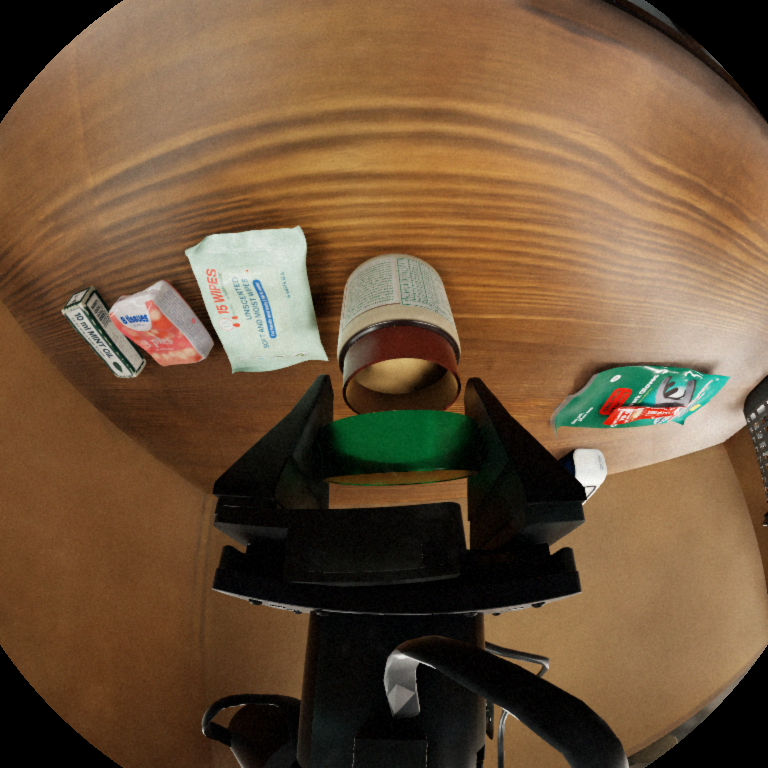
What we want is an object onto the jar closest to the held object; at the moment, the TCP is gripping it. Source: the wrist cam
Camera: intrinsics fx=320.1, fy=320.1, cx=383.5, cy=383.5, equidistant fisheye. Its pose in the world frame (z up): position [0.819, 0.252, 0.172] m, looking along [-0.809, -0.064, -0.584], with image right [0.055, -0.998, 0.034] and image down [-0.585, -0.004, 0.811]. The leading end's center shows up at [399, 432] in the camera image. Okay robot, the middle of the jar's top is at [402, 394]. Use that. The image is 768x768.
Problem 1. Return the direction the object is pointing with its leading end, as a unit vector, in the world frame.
[0.24, 0.01, -0.97]

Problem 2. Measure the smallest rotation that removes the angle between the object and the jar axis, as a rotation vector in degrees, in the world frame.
[-1, 14, 0]

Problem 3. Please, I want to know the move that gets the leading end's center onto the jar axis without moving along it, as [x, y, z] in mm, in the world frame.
[-8.2, -3.7, 0.0]

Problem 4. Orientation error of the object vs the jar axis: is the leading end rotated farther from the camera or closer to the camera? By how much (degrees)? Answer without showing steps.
closer, 14°

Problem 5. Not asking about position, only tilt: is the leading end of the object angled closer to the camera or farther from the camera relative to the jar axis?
closer

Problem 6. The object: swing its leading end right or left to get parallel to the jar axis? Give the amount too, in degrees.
left, 1°

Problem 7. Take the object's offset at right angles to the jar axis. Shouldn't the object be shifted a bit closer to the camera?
No

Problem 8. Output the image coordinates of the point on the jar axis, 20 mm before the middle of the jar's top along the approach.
[405, 430]

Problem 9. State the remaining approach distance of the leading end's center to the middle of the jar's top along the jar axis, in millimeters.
25.3 mm

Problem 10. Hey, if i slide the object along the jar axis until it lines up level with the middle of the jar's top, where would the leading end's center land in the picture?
[396, 385]

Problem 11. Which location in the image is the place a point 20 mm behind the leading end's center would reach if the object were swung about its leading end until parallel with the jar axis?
[402, 476]

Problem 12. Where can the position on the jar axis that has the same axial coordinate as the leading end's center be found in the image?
[405, 440]
